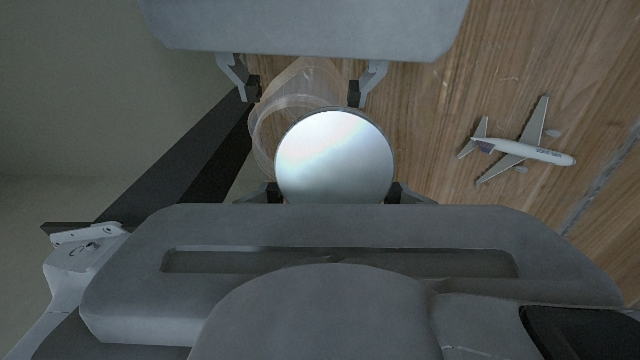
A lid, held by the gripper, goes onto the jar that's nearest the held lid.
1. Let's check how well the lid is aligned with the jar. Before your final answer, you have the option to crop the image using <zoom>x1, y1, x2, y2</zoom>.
<zoom>160, 0, 460, 300</zoom>
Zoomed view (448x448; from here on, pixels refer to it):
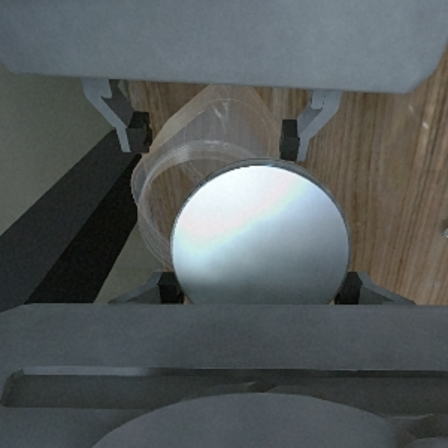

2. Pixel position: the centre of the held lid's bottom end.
(259, 245)

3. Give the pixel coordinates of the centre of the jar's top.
(208, 226)

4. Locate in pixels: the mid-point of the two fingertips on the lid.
(258, 282)

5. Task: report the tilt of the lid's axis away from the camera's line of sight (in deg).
20

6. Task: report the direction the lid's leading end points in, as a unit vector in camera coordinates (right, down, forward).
[0.05, -0.40, 0.92]

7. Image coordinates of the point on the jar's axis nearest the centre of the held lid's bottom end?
(204, 244)

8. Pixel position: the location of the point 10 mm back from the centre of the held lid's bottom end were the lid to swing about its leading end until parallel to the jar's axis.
(259, 257)

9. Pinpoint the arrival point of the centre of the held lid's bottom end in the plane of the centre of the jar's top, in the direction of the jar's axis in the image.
(259, 226)

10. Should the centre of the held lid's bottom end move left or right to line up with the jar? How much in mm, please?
26.8 mm left

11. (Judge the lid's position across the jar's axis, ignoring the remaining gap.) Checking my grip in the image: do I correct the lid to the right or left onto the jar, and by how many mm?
Left, 26.8 mm

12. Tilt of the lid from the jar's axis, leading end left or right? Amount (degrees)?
2° right

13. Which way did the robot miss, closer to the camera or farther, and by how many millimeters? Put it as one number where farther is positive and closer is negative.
-3.3 mm

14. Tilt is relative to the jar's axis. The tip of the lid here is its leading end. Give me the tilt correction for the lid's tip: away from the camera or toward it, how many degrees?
Toward the camera, 13°

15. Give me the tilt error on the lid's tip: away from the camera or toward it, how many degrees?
Away from the camera, 13°

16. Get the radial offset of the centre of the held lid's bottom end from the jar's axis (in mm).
27.0
